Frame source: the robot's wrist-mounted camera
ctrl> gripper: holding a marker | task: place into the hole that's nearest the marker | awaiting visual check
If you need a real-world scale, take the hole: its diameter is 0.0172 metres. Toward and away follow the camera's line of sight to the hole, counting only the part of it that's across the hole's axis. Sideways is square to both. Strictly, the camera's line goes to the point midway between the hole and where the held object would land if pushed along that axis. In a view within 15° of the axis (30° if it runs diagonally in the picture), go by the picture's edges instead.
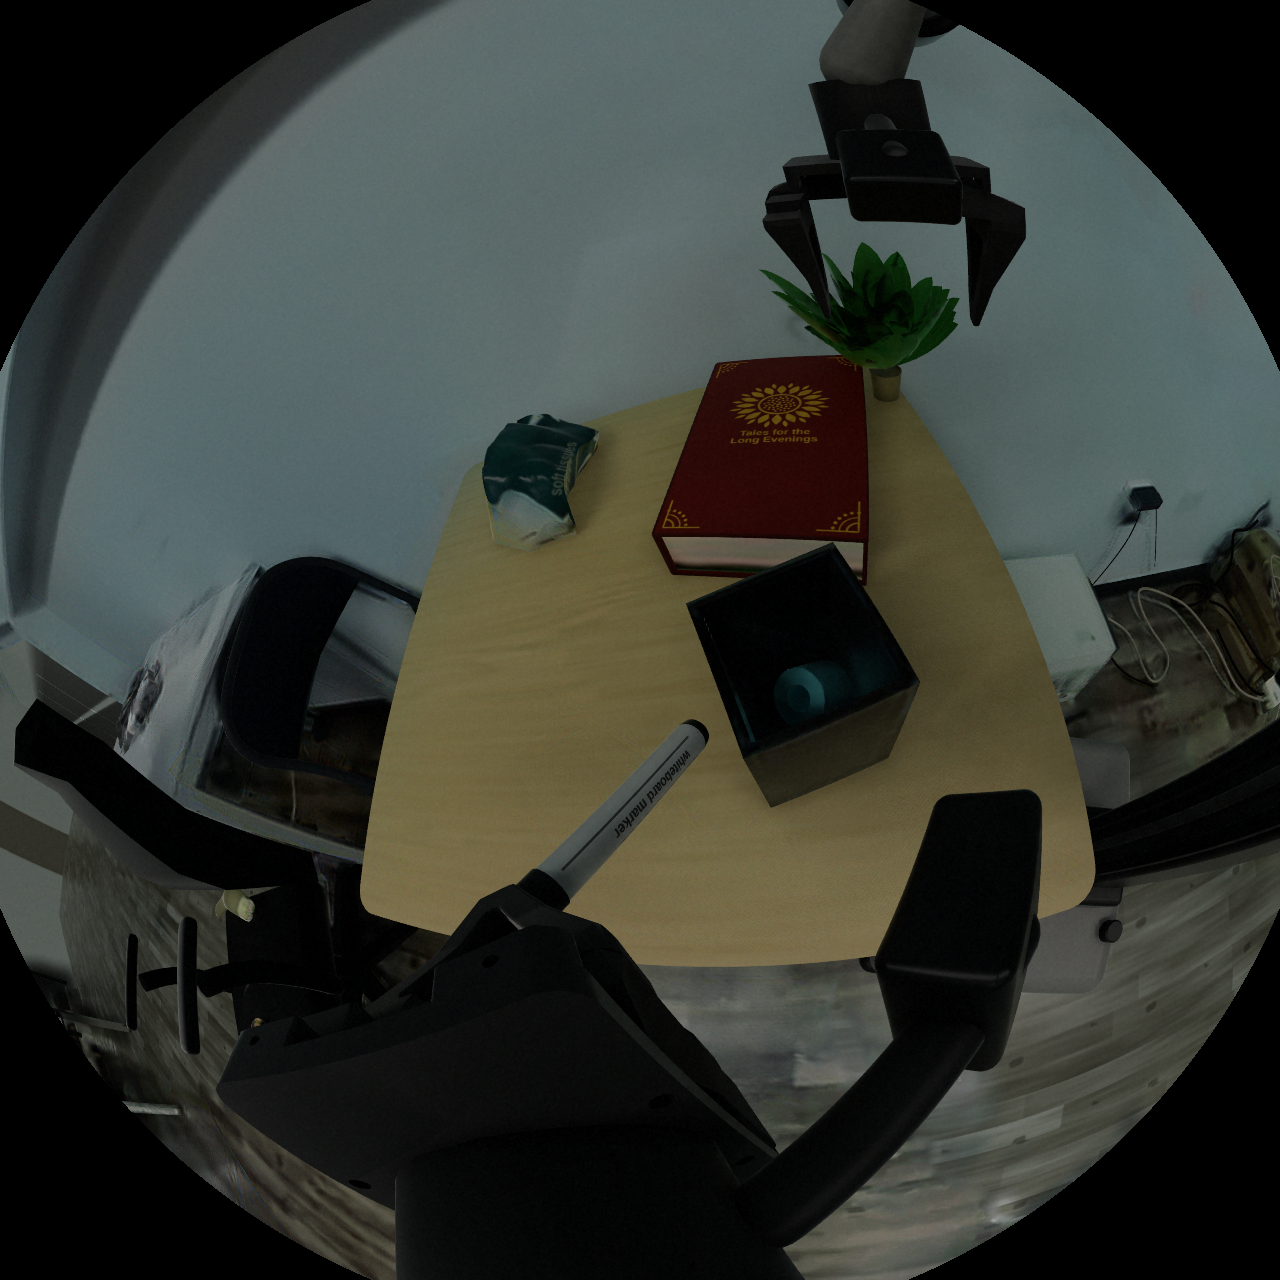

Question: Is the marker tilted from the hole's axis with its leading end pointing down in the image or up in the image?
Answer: Up
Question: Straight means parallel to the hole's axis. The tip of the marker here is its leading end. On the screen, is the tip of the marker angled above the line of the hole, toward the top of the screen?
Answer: Yes
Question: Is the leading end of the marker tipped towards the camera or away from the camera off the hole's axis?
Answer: Away
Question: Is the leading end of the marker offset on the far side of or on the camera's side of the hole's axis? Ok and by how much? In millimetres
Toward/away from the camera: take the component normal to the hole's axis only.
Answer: Camera's side, 2.8 mm
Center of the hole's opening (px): [798, 698]
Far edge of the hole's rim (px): [787, 702]
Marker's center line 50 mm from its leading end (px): [637, 796]
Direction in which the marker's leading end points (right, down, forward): [0.55, -0.39, 0.74]
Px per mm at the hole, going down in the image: 1.6
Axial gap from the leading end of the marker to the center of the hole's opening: 90.7 mm
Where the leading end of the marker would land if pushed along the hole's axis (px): [801, 695]
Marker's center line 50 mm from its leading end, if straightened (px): [609, 757]
